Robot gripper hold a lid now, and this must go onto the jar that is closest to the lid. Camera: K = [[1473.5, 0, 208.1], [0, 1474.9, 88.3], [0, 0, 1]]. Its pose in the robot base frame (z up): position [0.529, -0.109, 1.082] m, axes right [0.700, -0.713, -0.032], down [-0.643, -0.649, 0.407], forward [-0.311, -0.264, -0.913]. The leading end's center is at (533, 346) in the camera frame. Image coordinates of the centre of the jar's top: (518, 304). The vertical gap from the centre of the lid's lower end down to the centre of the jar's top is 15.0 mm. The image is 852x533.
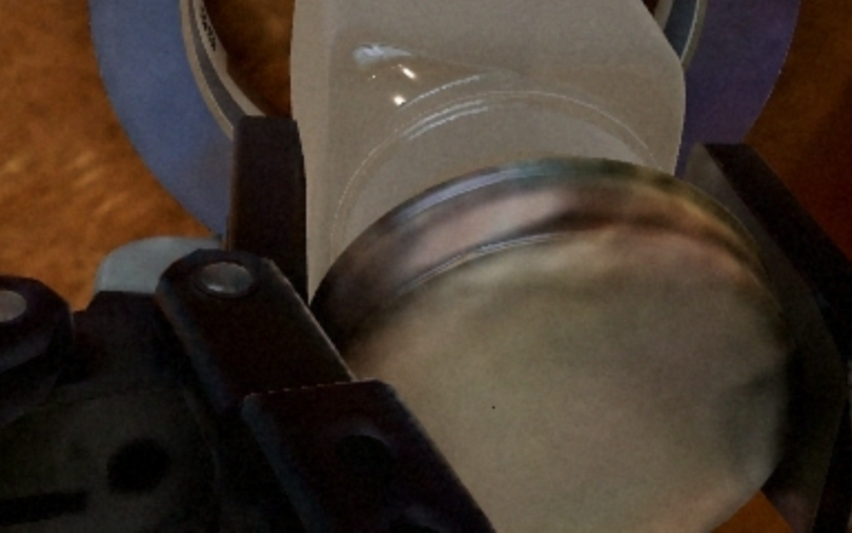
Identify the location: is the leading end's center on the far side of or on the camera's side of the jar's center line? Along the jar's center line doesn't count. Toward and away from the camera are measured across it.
camera's side

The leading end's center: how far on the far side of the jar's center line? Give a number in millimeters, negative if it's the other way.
-4.9

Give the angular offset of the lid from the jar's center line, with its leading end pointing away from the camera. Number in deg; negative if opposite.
-9

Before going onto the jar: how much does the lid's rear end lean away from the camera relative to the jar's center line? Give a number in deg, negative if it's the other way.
+9

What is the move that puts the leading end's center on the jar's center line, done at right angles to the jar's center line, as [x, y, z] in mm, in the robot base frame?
[-2.4, -4.3, 0.0]

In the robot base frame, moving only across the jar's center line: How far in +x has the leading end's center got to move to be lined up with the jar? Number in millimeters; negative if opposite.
-2.4

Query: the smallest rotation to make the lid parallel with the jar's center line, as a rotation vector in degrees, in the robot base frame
[-7, 5, 0]

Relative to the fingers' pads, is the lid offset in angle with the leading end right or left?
left

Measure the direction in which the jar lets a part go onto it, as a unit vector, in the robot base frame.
[0.00, 0.00, -1.00]
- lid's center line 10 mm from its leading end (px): (555, 422)
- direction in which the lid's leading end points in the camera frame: [0.00, -0.54, 0.84]
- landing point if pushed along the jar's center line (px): (509, 265)
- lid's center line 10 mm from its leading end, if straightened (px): (552, 409)
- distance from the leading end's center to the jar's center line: 4.9 mm
